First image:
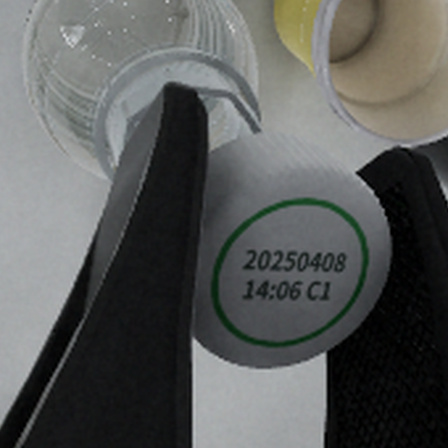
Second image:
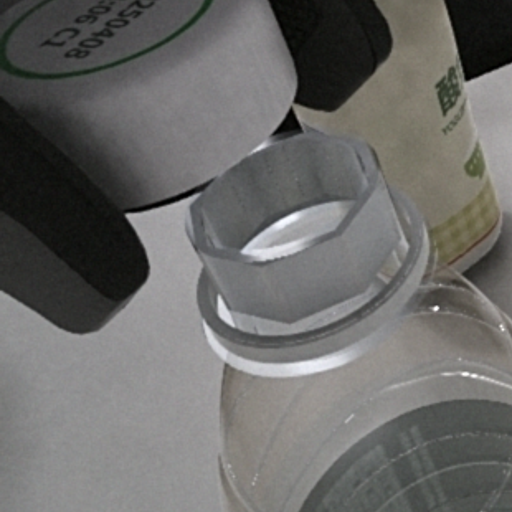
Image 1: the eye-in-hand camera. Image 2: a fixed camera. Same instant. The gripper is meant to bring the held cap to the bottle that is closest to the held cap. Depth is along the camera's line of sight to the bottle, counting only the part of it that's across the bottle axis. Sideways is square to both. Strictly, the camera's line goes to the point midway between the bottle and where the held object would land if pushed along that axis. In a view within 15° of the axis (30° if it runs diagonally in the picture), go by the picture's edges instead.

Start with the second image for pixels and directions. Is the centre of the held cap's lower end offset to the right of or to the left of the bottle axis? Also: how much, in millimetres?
Left, 9 mm
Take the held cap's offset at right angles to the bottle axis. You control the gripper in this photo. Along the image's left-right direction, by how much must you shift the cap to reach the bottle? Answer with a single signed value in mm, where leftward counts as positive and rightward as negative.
-9 mm
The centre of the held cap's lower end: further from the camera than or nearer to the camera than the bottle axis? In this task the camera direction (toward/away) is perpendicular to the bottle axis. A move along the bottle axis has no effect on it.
Nearer
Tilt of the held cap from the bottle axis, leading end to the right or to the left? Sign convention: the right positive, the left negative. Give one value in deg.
0
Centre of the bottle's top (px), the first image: (194, 156)
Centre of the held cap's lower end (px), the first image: (261, 228)
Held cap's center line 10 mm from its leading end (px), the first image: (282, 259)
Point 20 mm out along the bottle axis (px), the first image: (222, 203)
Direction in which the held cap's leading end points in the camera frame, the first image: [-0.34, -0.30, 0.89]
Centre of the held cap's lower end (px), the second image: (163, 118)
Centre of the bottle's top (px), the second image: (283, 189)
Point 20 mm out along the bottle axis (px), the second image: (229, 68)
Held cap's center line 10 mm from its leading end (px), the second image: (126, 48)
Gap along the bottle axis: 18 mm
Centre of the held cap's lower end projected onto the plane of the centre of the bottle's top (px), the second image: (218, 225)
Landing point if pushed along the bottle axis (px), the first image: (232, 184)
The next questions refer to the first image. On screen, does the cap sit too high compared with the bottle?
No
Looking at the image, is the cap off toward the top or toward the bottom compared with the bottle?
It's off toward the bottom of the image.
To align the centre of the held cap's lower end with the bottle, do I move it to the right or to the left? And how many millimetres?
Left, 6 mm
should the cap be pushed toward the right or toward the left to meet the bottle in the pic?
toward the left
